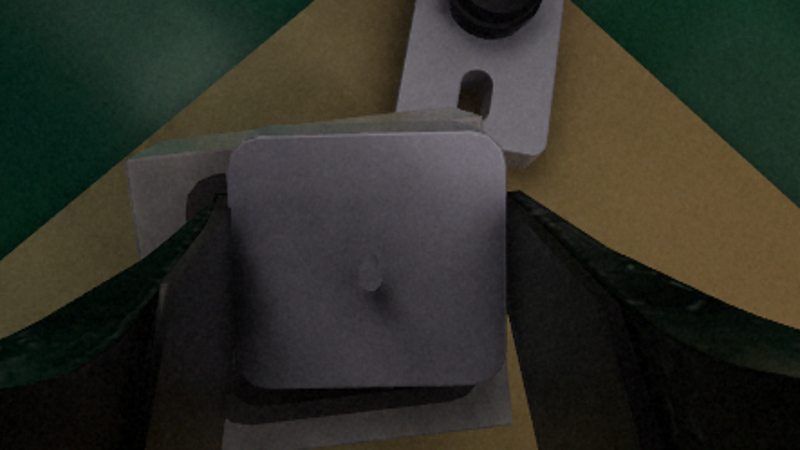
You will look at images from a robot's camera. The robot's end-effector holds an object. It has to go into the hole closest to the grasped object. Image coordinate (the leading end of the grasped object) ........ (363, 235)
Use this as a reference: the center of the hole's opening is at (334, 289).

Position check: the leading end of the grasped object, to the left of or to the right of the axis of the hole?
Right
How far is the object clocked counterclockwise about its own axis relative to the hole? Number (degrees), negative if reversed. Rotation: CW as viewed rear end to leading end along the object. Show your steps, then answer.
Across its leading end, its midline runs from (244, 238) to (484, 233)
Matched to the hole, that would run from (245, 249) to (484, 222)
So it's rolled about 5° clockwise
=> -5
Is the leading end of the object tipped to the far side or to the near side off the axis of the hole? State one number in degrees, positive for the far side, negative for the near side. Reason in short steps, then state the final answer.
If it were straight, the object would be seen about 15° from end-on
It's seen about 15° from end-on
Its rear end leans 15 - 15 = 0°
=> 0
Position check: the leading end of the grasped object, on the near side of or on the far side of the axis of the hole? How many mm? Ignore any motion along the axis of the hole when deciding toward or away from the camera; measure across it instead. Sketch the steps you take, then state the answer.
Leading end at (363, 235), hole at (334, 289)
Gap along the axis ≈ 4.7 mm
Pushed straight in, it lands at (362, 230)
Its miss has a component of 54.7 px to the near side
Scale that way ≈ 4.14 px/mm
Offset = 54.7 / 4.14 = 13.2 mm
=> Near side, 13.2 mm
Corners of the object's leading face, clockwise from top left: (239, 125), (484, 119), (485, 342), (248, 347)
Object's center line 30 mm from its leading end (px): (370, 277)
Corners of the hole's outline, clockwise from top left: (202, 194), (440, 165), (463, 382), (232, 410)
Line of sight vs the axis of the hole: 18°
